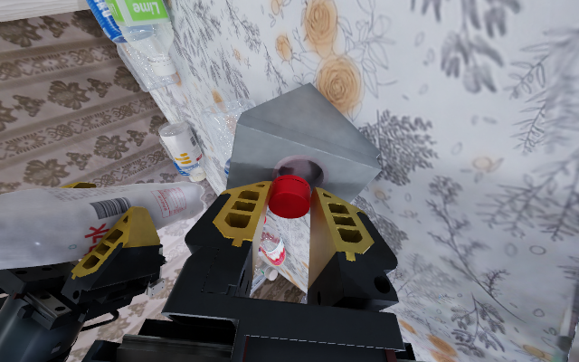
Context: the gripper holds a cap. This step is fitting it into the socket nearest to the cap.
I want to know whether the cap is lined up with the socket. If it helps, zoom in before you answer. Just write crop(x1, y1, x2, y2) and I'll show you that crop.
crop(250, 110, 370, 230)
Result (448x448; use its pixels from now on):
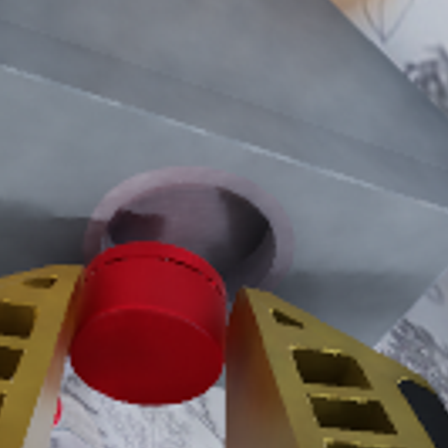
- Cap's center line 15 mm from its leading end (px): (144, 355)
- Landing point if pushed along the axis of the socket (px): (153, 274)
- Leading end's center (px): (152, 295)

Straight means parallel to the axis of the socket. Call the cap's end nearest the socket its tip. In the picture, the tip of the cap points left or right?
right
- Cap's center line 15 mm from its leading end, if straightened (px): (149, 355)

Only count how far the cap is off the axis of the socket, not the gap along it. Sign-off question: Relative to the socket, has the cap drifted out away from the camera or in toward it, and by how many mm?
Out away from the camera, 6 mm

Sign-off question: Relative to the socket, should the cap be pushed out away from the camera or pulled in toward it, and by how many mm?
In toward the camera, 6 mm
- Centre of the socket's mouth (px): (186, 252)
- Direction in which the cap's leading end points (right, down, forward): [0.10, -0.70, 0.71]
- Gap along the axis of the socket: 6 mm
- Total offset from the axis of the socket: 9 mm
